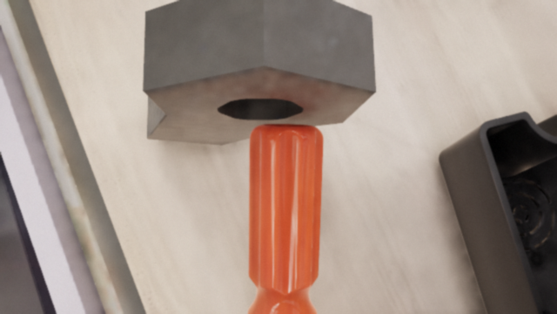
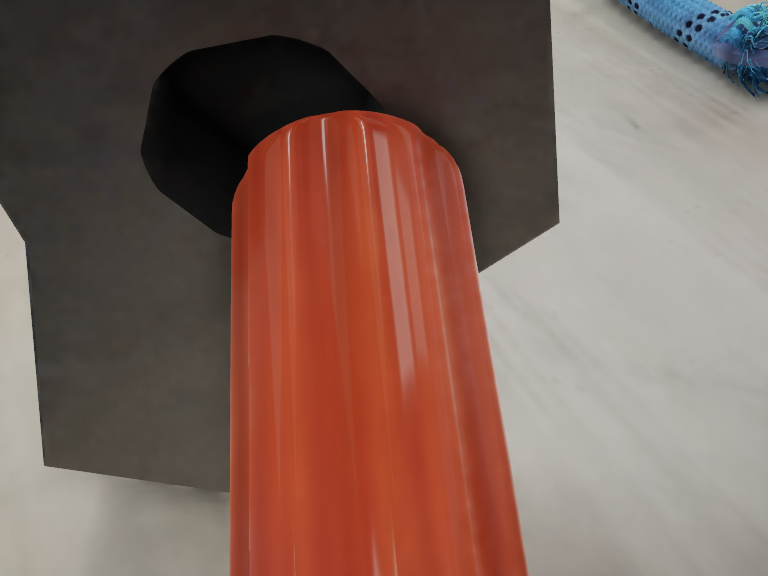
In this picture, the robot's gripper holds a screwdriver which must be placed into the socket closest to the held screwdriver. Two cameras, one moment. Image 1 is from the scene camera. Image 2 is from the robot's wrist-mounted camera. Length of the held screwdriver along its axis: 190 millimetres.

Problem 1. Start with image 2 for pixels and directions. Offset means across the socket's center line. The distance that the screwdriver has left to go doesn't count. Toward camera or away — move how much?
1 mm away from the camera.
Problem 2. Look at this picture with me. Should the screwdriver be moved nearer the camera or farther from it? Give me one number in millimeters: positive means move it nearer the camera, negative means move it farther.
-1 mm
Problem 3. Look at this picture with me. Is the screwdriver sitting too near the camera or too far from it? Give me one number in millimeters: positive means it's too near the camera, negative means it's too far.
+1 mm
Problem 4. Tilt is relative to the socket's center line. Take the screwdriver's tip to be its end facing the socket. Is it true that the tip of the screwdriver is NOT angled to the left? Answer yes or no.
no
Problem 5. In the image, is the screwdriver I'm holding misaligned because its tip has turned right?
No
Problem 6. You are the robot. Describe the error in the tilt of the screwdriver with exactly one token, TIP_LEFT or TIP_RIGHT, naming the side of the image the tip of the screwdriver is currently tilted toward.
TIP_LEFT
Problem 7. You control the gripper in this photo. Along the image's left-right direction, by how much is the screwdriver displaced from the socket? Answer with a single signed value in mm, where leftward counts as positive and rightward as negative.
-10 mm
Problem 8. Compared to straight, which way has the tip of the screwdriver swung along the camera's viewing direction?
Toward the camera
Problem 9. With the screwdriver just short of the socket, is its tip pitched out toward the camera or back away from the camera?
Out toward the camera
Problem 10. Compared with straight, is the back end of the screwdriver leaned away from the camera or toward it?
Away from the camera
